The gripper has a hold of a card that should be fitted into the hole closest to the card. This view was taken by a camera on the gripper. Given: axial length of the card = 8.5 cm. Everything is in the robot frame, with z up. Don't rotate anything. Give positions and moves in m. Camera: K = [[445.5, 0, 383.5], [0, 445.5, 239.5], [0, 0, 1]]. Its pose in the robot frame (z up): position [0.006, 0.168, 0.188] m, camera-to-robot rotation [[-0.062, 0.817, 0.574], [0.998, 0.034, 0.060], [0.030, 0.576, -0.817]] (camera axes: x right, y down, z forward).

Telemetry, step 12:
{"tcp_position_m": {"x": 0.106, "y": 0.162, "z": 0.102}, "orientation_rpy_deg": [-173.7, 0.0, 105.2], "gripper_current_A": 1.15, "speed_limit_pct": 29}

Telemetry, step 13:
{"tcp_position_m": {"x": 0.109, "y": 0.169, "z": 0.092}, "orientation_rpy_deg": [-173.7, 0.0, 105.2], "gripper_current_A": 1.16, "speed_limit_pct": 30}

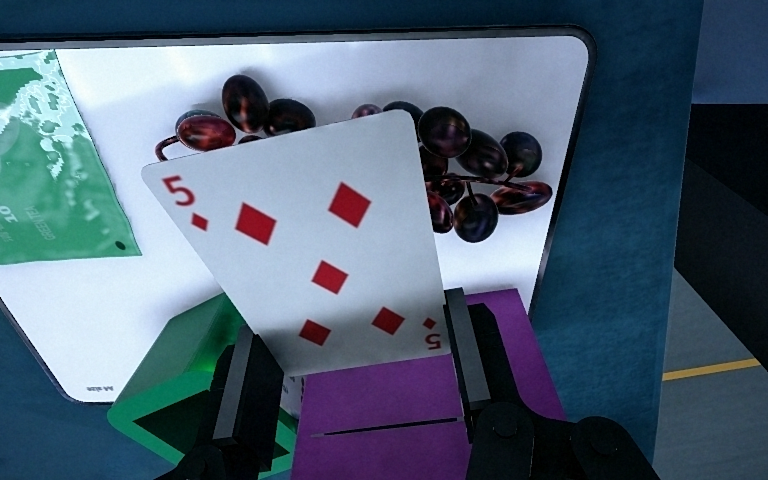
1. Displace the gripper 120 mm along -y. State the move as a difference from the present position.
{"x": 0.000, "y": -0.120, "z": 0.000}
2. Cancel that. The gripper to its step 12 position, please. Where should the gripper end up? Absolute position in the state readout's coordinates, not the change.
{"x": 0.106, "y": 0.162, "z": 0.102}
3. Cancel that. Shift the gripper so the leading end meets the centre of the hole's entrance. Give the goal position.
{"x": 0.165, "y": 0.180, "z": 0.078}
